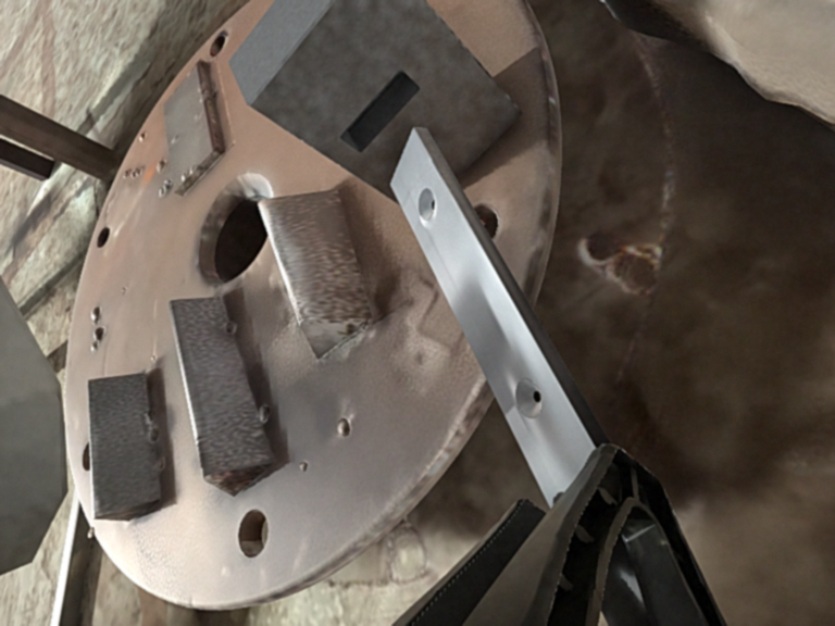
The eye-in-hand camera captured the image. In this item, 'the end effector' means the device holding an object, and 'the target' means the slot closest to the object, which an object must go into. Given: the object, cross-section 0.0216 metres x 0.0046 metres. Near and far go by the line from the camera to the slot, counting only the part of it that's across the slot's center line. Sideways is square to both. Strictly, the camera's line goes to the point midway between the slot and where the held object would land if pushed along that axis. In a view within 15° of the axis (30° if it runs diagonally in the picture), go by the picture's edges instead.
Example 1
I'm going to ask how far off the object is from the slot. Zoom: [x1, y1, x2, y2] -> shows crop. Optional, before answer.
[200, 0, 620, 420]
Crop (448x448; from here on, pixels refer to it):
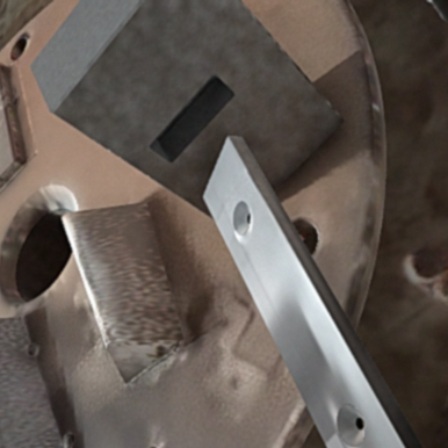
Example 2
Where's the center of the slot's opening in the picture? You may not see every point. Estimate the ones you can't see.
(191, 120)
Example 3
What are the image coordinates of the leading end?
(221, 167)
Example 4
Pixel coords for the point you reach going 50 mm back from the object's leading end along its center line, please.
(293, 301)
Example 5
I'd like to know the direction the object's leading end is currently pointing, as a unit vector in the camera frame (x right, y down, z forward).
[-0.36, -0.78, 0.51]
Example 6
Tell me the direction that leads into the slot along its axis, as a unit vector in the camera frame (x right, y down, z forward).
[-0.40, -0.73, 0.56]
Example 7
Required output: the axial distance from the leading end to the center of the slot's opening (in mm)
12 mm
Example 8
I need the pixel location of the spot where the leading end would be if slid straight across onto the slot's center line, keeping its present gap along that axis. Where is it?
(208, 145)
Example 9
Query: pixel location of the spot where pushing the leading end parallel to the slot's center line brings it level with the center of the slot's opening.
(205, 142)
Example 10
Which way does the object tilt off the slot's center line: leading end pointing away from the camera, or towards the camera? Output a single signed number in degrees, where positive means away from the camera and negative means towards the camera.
-3
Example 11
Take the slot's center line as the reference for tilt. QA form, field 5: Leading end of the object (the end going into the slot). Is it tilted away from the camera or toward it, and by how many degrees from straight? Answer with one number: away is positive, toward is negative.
-3°
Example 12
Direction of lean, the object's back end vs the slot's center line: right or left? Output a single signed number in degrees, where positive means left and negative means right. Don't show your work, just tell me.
4
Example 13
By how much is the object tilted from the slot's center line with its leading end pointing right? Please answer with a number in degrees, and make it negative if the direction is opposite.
4
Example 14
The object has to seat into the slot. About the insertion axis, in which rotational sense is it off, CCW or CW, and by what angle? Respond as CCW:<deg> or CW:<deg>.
CCW:30
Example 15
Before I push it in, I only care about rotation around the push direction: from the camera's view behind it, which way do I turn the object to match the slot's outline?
Clockwise
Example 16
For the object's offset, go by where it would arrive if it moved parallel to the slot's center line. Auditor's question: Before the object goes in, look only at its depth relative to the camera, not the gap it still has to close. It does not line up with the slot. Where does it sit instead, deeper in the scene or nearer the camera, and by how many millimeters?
Deeper in the scene, 9 mm
